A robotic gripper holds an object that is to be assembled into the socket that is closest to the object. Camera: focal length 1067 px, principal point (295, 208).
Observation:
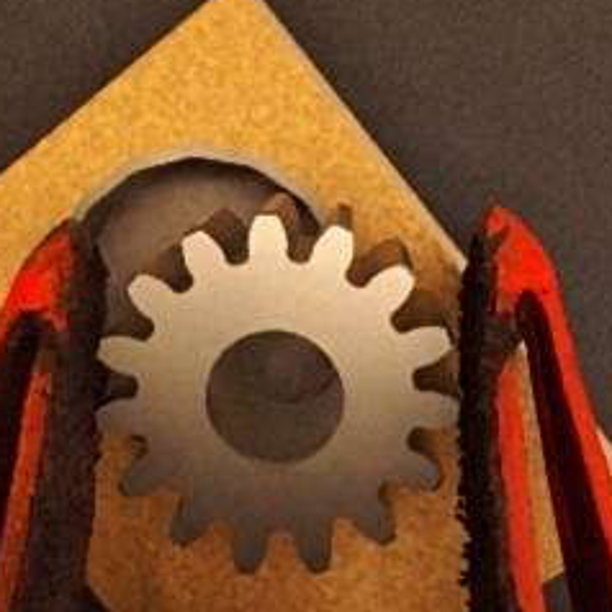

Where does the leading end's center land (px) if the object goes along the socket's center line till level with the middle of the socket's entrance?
(298, 331)
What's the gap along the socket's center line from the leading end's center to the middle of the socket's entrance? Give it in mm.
10.9 mm
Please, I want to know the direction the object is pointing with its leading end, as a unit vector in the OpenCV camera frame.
[0.06, -0.09, 0.99]
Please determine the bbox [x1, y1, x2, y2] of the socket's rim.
[60, 158, 347, 445]
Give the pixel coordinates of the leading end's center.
(289, 348)
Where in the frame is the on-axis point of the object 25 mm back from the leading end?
(274, 397)
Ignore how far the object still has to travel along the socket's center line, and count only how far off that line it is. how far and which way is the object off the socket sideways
14.7 mm right
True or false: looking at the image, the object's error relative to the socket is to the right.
True
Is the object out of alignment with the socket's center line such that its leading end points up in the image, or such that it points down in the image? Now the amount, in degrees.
0°
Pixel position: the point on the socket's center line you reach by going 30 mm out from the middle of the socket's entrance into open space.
(147, 350)
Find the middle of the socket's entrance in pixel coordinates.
(200, 304)
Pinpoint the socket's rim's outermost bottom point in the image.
(201, 447)
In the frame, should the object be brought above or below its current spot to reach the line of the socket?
Above
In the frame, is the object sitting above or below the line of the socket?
Below
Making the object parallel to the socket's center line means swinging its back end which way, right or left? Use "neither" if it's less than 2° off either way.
Left
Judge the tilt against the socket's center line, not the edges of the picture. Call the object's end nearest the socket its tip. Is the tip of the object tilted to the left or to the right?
The tip is tilted to the left.
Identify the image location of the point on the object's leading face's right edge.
(445, 350)
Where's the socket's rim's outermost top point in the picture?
(199, 156)
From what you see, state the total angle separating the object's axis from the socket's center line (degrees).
4°
